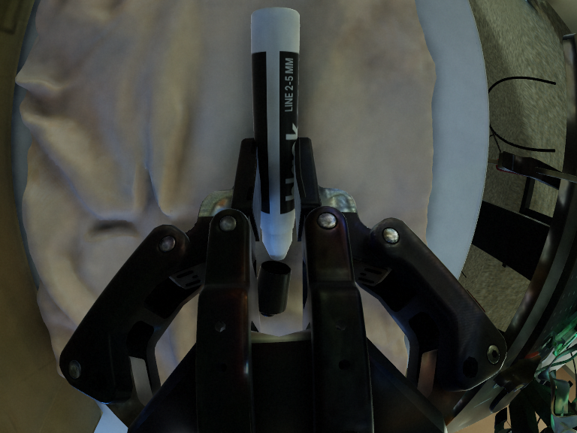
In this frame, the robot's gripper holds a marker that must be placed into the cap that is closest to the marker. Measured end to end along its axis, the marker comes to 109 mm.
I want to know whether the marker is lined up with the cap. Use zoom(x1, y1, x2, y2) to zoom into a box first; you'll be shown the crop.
zoom(190, 150, 340, 300)
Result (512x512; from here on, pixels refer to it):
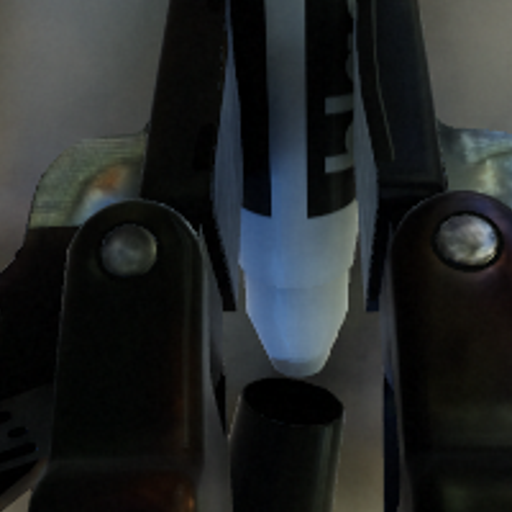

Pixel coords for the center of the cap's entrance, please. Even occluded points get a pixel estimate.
[293, 401]

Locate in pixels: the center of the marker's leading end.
[298, 359]

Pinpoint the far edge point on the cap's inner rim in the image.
[297, 380]

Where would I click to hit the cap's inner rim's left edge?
[244, 391]

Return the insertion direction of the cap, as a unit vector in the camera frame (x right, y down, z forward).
[-0.19, 0.95, 0.26]

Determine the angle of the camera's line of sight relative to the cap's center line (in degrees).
63.2

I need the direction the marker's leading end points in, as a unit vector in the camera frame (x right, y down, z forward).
[-0.01, 0.87, 0.50]

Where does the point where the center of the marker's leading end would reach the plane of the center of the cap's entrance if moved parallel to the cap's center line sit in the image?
[292, 392]

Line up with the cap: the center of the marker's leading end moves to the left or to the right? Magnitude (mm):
0.4 mm right

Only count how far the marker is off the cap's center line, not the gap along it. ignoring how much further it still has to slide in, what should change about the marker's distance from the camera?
make it closer

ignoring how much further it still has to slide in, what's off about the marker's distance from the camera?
it's too far

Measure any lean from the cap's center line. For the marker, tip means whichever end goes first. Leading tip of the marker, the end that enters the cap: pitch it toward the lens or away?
Toward the lens

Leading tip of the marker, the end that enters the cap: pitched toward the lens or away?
Away

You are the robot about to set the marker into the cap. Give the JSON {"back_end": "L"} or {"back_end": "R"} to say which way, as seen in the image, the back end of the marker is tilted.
{"back_end": "L"}

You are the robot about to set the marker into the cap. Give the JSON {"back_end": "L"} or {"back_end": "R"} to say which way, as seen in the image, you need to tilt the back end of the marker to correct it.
{"back_end": "R"}
